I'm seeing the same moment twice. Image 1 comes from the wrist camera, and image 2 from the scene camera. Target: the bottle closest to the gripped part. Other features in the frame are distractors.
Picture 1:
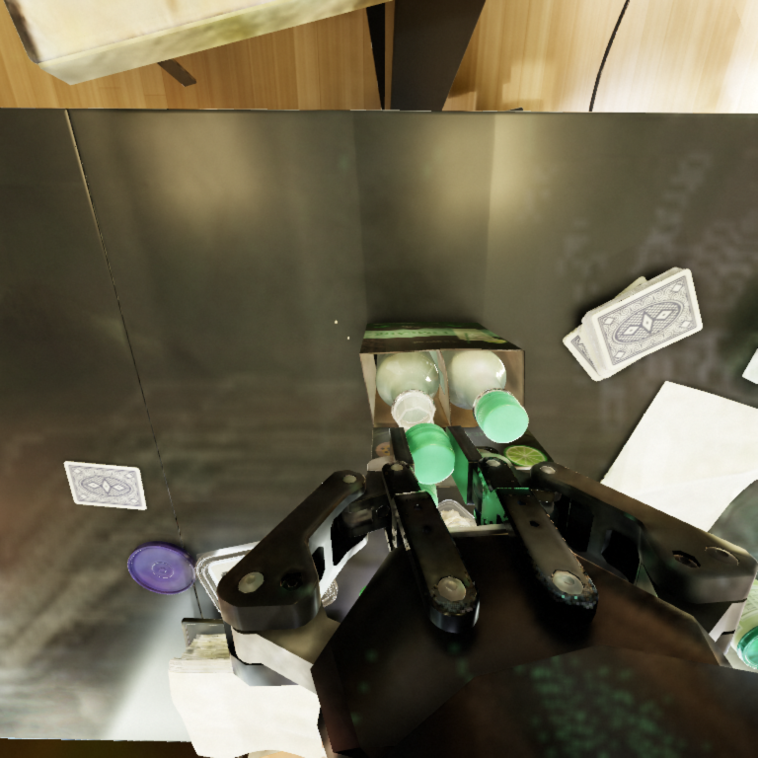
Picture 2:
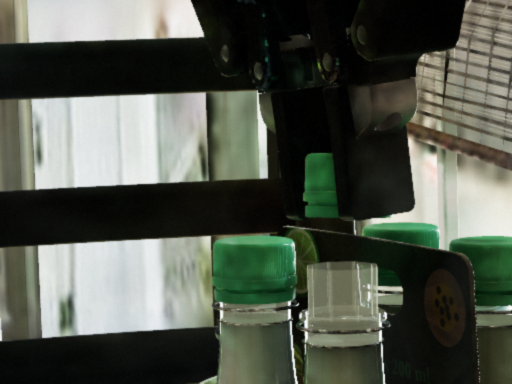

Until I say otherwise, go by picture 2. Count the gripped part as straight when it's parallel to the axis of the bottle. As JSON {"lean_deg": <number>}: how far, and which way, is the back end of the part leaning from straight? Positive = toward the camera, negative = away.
{"lean_deg": -5}
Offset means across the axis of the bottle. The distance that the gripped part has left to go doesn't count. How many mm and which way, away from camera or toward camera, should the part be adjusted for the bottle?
5.2 mm toward the camera.
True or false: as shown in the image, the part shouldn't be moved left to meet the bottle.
False
